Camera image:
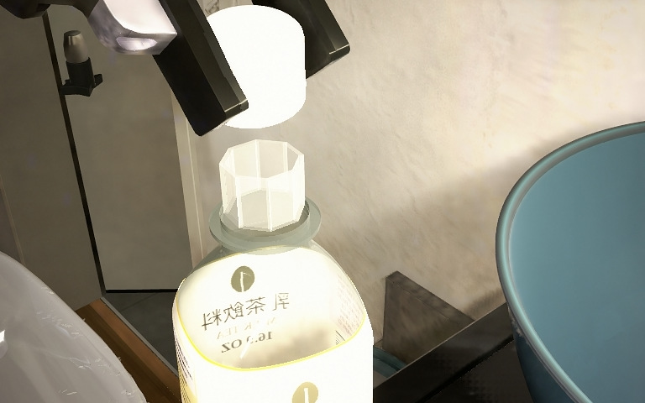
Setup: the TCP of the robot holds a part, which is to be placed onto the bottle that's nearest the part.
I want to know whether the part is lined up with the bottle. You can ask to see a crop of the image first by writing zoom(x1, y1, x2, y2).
zoom(170, 20, 460, 310)
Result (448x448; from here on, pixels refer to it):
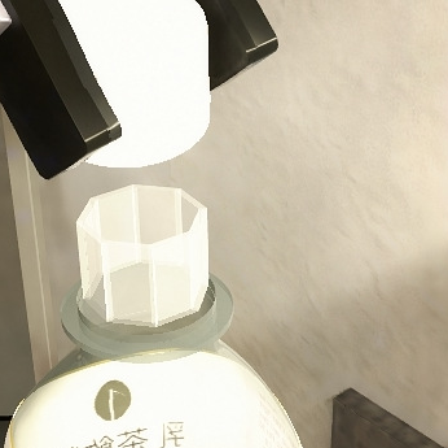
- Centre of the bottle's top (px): (141, 214)
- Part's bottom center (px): (127, 115)
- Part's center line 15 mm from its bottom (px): (123, 43)
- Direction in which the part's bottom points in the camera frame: [-0.02, 0.71, 0.71]
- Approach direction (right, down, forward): [0.00, 0.84, 0.55]
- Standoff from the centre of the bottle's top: 18 mm
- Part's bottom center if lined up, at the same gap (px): (137, 125)
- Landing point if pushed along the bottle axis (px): (132, 203)
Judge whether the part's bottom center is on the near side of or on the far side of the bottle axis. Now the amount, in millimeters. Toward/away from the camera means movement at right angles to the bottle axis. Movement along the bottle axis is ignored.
Far side, 4 mm
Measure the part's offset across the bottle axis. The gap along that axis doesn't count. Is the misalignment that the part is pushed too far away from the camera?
Yes
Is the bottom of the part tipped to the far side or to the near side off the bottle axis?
Far side
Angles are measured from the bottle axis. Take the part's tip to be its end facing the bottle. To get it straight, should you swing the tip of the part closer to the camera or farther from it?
closer
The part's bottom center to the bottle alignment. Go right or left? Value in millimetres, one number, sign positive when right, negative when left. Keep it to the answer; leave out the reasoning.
2
